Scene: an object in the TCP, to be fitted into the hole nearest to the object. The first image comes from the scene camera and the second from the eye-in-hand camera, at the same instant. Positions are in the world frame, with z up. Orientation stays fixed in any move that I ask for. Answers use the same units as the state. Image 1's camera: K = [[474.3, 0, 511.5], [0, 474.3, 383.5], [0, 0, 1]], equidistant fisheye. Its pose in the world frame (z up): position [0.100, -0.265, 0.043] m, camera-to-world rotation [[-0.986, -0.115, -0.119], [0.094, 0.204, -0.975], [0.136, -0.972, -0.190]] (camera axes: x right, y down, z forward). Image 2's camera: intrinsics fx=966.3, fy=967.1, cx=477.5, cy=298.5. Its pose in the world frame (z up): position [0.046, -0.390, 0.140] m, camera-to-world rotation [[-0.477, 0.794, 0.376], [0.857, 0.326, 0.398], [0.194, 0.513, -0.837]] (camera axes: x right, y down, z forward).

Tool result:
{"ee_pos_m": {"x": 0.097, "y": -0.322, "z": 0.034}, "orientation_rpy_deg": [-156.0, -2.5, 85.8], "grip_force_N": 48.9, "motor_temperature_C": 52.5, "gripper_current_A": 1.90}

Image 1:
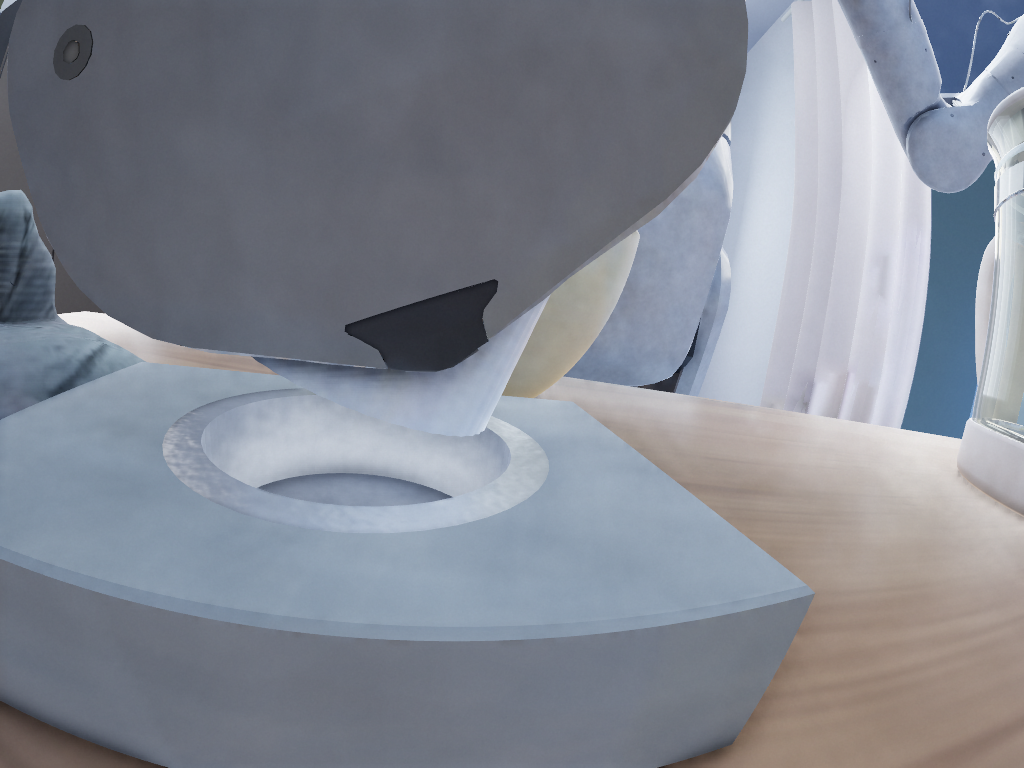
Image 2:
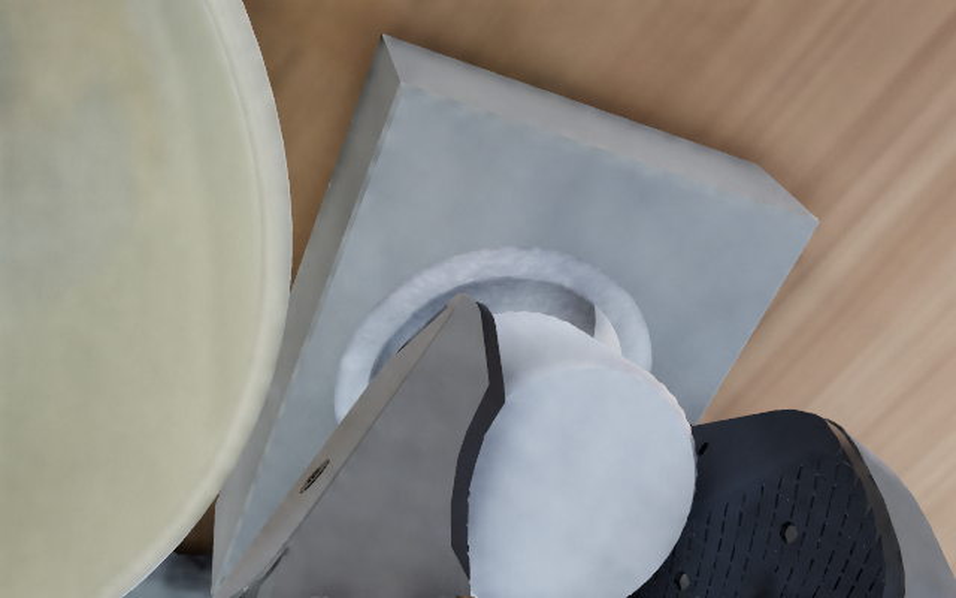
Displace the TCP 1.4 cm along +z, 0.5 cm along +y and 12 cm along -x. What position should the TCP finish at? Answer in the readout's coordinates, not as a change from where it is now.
{"x": -0.023, "y": -0.317, "z": 0.048}
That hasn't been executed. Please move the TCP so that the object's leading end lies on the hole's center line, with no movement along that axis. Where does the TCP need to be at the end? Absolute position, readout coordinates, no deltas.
{"x": 0.096, "y": -0.322, "z": 0.034}
